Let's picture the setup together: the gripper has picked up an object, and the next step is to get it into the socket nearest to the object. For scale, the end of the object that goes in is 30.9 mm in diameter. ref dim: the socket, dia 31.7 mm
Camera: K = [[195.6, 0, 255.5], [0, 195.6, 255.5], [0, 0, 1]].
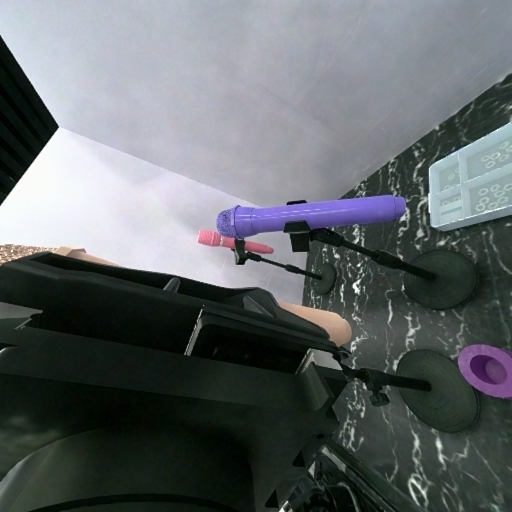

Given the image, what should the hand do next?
Tilt the object's back end 4° up in the image and 6° away from the camera, pivoting on its leading end. Shift the object 5 mm down in the image. Then slide it straight in.
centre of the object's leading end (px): [342, 331]
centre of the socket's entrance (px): [487, 369]
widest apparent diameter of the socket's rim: 40 px
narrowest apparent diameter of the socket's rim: 26 px
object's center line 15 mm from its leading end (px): [330, 329]
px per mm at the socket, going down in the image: 0.9
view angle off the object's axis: 41°
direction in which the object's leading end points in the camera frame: [0.89, 0.24, 0.38]
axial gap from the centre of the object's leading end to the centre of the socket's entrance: 222 mm
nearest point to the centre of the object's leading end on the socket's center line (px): [341, 336]
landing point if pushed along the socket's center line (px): [486, 364]
